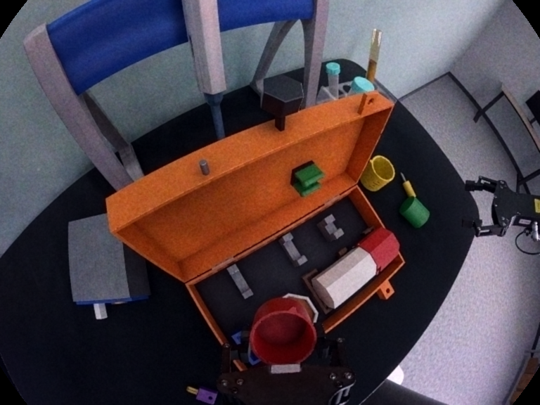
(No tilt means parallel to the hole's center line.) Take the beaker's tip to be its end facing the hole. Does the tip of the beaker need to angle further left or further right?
Further left
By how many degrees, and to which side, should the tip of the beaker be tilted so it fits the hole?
9° to the left
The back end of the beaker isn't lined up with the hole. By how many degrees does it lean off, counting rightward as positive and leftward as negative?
-9°
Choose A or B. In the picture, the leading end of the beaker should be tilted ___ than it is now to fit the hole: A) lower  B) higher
A
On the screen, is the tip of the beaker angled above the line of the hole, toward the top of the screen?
Yes
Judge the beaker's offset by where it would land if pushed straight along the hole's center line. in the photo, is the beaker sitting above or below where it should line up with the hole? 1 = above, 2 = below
1
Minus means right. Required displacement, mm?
-27.0 mm
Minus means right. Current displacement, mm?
27.0 mm
